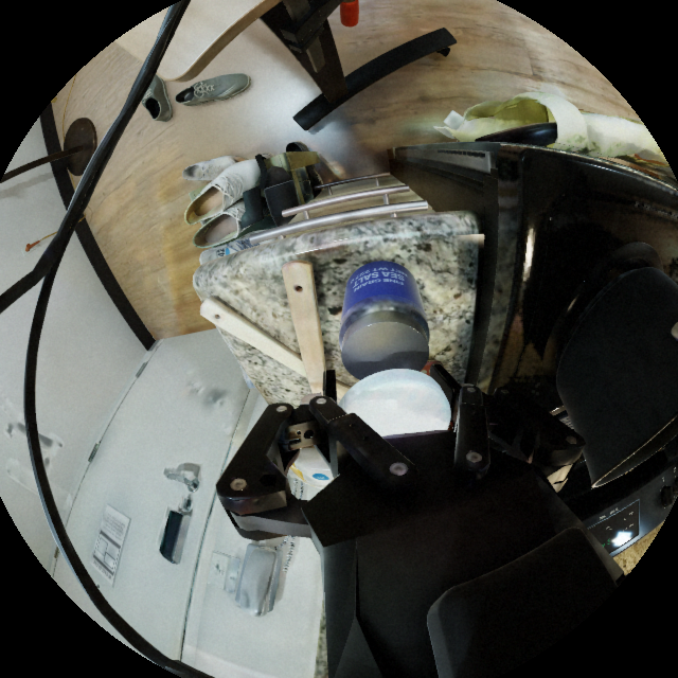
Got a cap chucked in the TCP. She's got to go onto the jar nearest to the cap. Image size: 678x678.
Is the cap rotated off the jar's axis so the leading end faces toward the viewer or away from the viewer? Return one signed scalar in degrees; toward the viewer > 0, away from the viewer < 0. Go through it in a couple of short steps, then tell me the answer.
If it were straight, the cap would be seen about 59° from end-on
It's seen about 43° from end-on
Its rear end leans 59 - 43 = 16° toward the viewer, so its leading end points away from the viewer
Answer: -16
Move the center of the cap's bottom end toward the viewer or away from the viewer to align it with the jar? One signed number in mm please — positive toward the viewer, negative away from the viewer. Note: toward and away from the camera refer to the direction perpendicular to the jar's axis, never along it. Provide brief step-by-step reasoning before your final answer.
Leading end at [391, 417], jar at [385, 357]
Gap along the axis ≈ 39.7 mm
Pushed straight on, it lands at [388, 367]
Its miss has a component of 9.6 px away from the viewer
Scale that way ≈ 1.04 px/mm
Offset = 9.6 / 1.04 = 9.2 mm
Answer: 9.2
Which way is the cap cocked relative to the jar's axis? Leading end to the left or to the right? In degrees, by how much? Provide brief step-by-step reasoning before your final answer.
Leading end at [391, 417]
10 mm back along its center line: [395, 429]
If it were straight, that would be at [392, 432]
The difference has a component of 2.9 px to the right
At about 1.81 px/mm, that's 2.9 / 1.81 = 1.6 mm
Its rear end leans asin(1.6 / 10) = 9° that way, so its leading end points to the left
Answer: Left, 9 degrees
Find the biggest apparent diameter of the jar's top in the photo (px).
89 px
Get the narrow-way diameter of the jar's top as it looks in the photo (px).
63 px
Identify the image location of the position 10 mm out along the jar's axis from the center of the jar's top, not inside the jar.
[386, 369]
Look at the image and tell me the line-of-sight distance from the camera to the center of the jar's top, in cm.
16.9 cm
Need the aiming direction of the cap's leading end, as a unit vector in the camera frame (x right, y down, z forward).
[-0.03, -0.40, 0.92]
